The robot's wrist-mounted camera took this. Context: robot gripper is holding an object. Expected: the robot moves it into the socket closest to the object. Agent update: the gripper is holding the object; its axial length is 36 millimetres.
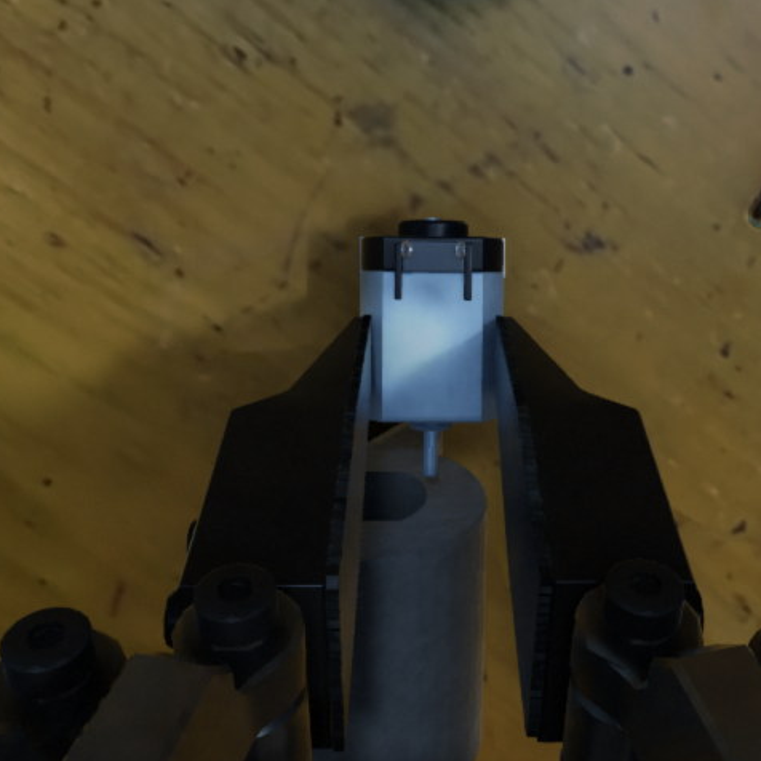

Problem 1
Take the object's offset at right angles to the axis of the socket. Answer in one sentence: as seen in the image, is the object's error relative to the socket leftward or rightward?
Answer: Its error is rightward.
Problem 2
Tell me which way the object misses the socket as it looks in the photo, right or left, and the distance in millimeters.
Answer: Right, 11 millimeters
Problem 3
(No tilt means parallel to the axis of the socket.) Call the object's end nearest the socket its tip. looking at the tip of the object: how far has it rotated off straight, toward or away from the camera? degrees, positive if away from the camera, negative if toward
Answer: -13.6°
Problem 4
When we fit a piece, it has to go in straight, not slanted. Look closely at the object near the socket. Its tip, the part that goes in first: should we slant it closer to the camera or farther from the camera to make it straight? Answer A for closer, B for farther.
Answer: B
